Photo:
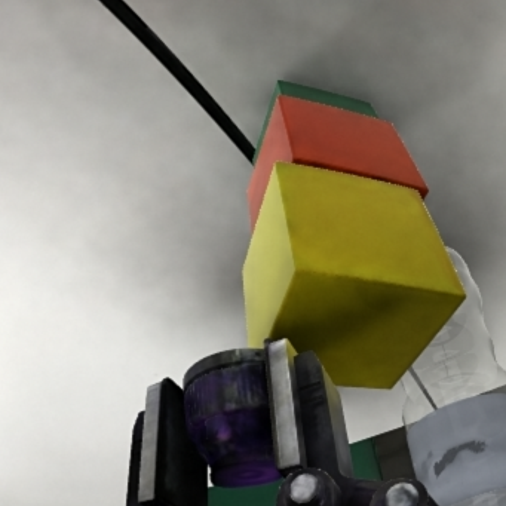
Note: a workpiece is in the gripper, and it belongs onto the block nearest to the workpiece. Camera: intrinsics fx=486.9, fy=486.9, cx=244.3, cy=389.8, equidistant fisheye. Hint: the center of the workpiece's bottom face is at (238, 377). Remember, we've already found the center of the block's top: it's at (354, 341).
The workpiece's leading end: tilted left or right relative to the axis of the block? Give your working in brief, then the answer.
Leading end at (238, 377)
20 mm back along its center line: (246, 443)
If it were straight, that would be at (243, 441)
The difference has a component of 2.9 px right
At about 3.75 px/mm, that's 2.9 / 3.75 = 0.8 mm
Its tail end leans asin(0.8 / 20) = 2° that way, so its leading end points left
Answer: left

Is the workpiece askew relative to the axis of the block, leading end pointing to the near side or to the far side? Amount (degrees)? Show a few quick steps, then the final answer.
If it were straight, the workpiece would be seen about 57° from end-on
It's seen about 61° from end-on
Its tail end leans 61 - 57 = 4° to the far side, so its leading end points to the near side
Answer: near side, 4°

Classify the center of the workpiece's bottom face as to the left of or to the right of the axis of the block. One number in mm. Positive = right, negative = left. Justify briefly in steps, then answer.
Leading end at (238, 377), block at (354, 341)
Gap along the axis ≈ 5.5 mm
Pushed straight on, it lands at (237, 361)
Its miss has a component of 118.8 px left
Scale that way ≈ 3.5 px/mm
Offset = 118.8 / 3.5 = 33.9 mm
Answer: -33.9
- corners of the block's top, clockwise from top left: (296, 269), (469, 296), (392, 391), (250, 382)
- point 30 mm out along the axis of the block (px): (375, 437)
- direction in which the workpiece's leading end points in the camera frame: [-0.11, -0.88, 0.46]
